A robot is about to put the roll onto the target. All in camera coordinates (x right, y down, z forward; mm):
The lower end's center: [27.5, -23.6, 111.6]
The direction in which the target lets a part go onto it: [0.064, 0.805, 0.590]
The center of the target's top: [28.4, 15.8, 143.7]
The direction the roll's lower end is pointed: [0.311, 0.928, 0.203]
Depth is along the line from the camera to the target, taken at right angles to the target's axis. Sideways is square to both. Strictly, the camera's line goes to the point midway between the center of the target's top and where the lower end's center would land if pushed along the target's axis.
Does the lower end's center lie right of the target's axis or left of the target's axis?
right

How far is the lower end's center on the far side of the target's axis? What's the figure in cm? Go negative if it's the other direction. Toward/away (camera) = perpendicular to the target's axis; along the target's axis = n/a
-0.2

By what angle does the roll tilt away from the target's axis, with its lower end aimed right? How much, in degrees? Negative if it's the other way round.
19

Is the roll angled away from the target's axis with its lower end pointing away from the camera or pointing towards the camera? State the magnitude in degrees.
towards, 20°
